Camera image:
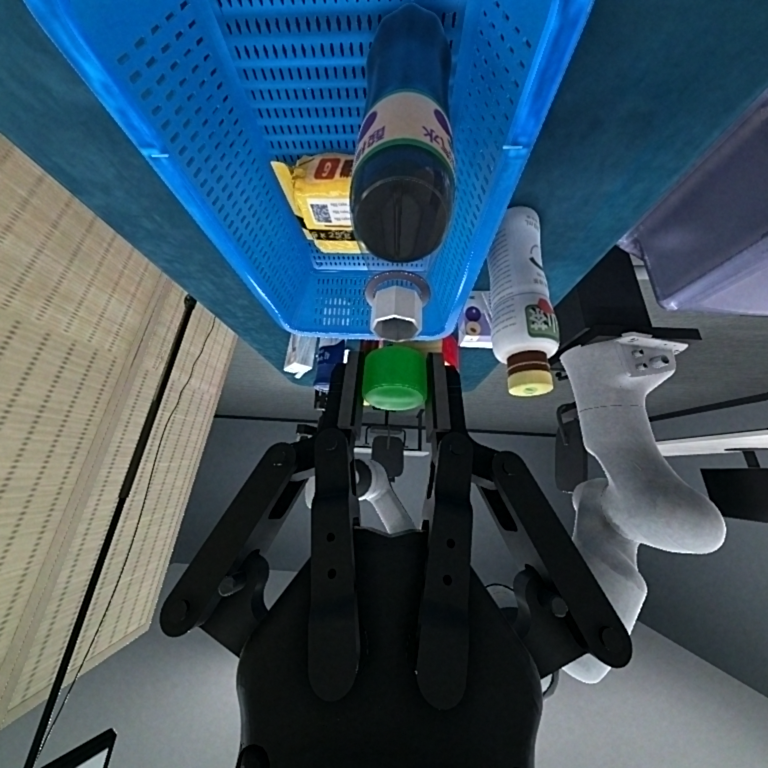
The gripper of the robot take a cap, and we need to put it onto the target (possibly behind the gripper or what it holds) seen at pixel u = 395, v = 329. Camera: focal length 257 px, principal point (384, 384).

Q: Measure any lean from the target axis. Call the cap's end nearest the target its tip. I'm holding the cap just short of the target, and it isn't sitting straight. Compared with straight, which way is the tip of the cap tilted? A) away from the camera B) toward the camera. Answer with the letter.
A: A
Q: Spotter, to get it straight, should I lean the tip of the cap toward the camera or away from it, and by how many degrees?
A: Toward the camera, 9°
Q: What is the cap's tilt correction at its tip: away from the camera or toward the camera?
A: The tip needs 9° toward the camera.
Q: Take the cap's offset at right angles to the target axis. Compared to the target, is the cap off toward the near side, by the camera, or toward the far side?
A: Toward the far side, 7.6 mm.
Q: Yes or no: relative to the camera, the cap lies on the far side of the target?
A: Yes
